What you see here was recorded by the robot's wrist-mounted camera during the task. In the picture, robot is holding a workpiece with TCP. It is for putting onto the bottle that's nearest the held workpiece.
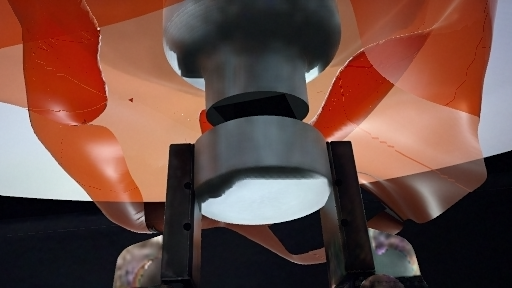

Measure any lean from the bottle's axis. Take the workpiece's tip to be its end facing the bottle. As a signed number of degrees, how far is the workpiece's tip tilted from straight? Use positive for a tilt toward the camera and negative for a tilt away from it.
-11°
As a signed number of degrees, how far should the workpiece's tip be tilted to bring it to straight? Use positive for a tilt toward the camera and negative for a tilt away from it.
+11°
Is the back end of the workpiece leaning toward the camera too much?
Yes
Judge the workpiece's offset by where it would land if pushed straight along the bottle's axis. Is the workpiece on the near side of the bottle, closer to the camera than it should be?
No
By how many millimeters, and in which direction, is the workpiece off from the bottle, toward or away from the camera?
2 mm away from the camera
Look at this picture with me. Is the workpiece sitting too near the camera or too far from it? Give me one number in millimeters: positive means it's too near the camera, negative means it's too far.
-2 mm
